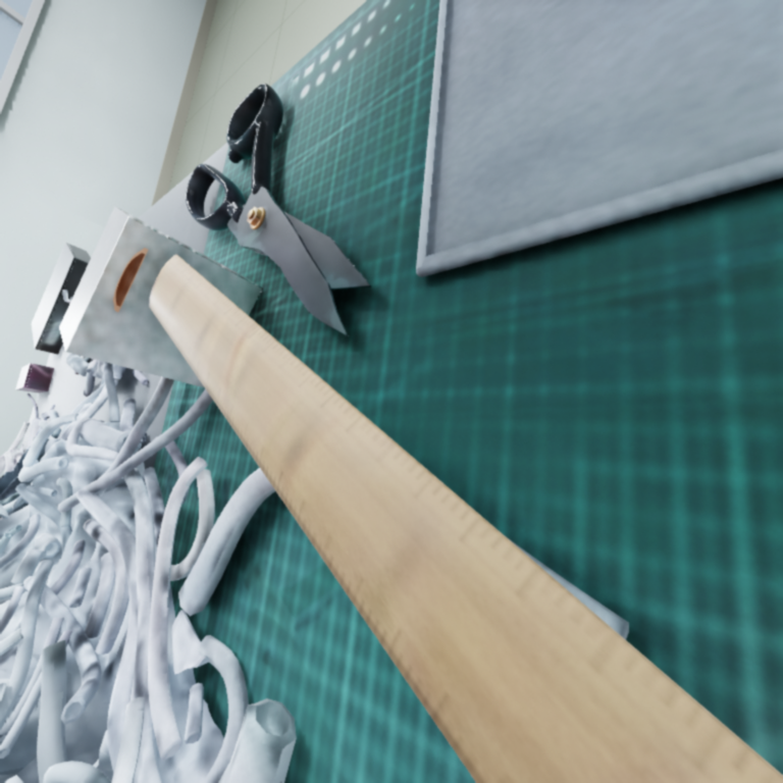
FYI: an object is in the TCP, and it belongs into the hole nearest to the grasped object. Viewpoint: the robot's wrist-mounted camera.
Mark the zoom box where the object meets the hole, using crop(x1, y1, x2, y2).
crop(90, 220, 250, 380)
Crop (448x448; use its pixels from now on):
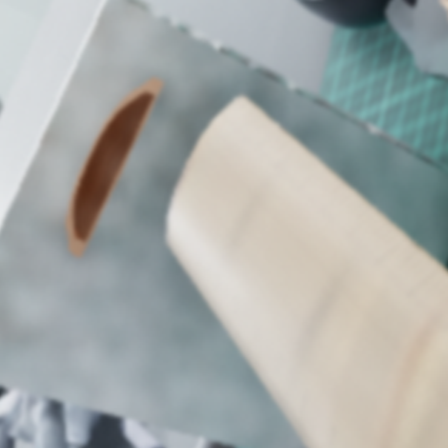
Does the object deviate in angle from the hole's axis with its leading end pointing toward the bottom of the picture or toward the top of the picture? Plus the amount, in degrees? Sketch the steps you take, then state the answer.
Leading end at [198, 168]
50 mm back along its center line: [291, 274]
If it were straight, that would be at [299, 266]
The difference has a component of 6.6 px toward the bottom of the picture
At about 7.72 px/mm, that's 6.6 / 7.72 = 0.9 mm
Its back end leans asin(0.9 / 50) = 1° that way, so its leading end points toward the top of the picture
Final answer: 1° up
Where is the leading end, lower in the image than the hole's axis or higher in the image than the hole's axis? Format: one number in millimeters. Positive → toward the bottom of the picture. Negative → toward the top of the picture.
-1.6
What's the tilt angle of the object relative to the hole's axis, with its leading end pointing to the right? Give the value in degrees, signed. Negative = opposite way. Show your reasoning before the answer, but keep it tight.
Leading end at [198, 168]
50 mm back along its center line: [291, 274]
If it were straight, that would be at [299, 266]
The difference has a component of 9.9 px to the left
At about 8.45 px/mm, that's 9.9 / 8.45 = 1.2 mm
Its back end leans asin(1.2 / 50) = 1° that way, so its leading end points to the right
Final answer: 1
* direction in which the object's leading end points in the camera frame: [-0.63, -0.46, 0.63]
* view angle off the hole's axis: 15°
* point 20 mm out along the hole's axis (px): [131, 195]
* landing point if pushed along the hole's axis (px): [170, 141]
